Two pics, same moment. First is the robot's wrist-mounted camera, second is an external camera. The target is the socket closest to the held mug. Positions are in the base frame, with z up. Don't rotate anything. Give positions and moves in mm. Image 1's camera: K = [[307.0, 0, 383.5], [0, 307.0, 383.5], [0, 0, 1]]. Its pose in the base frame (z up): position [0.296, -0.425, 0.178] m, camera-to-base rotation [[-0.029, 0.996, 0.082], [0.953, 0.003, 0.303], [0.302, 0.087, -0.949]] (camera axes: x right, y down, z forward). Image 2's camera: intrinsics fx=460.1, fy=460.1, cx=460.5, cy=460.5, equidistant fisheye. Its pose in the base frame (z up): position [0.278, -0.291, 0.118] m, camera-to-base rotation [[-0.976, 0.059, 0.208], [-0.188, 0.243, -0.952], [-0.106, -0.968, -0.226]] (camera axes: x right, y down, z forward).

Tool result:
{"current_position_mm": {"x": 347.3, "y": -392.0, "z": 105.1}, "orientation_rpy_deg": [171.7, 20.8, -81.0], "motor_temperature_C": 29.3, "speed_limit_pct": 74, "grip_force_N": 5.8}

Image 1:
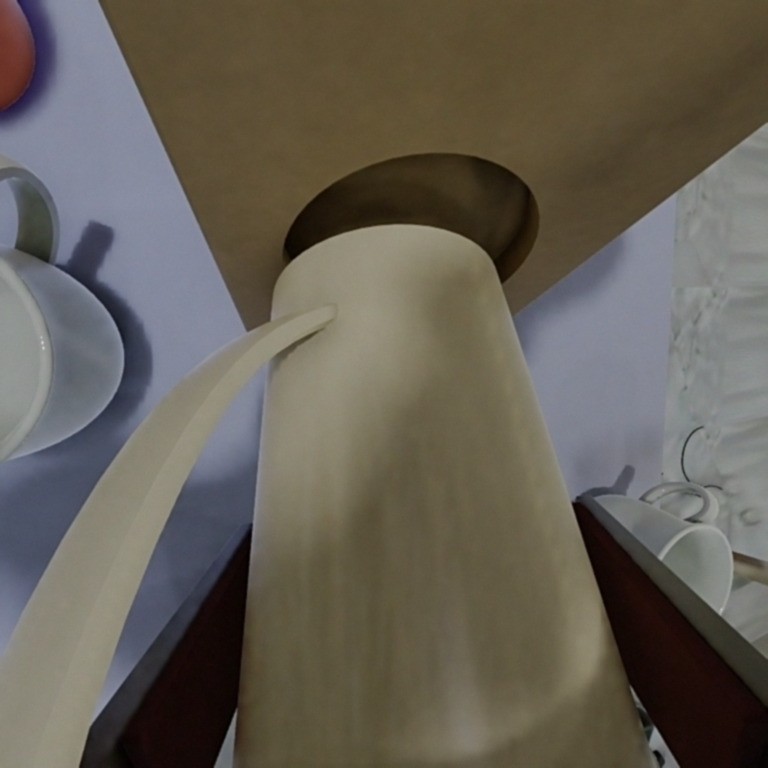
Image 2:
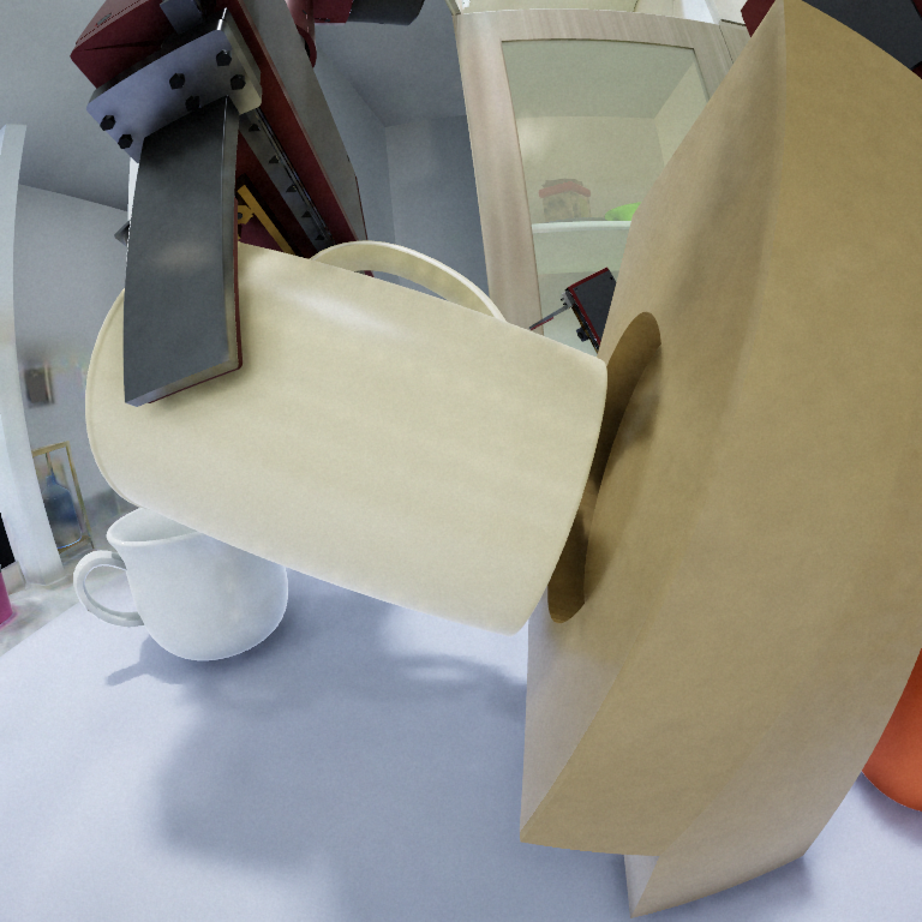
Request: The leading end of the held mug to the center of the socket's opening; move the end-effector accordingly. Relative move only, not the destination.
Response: {"x": -9.6, "y": 4.0, "z": 8.5}
